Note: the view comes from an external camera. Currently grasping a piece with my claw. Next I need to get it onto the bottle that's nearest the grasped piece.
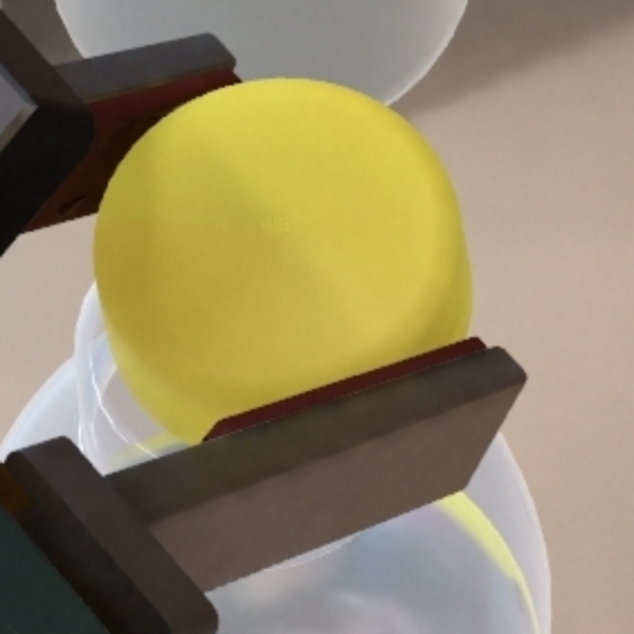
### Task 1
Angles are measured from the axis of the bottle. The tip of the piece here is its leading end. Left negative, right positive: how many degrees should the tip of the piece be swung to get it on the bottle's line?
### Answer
-4°

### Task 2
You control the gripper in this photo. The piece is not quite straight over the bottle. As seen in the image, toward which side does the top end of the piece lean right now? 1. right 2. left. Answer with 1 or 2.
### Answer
2

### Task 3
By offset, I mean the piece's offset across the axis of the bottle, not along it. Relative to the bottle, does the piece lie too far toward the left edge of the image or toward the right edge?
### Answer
It lies too far toward the right edge.

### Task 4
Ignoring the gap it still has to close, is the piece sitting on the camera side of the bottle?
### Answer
No

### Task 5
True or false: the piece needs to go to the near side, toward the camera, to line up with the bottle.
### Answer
True

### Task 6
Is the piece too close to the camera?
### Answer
No.

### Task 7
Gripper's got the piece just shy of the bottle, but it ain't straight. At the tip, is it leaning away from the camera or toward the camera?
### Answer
Away

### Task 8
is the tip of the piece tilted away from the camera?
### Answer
yes

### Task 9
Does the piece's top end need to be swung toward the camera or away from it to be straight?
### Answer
The top end needs to be swung away from the camera.
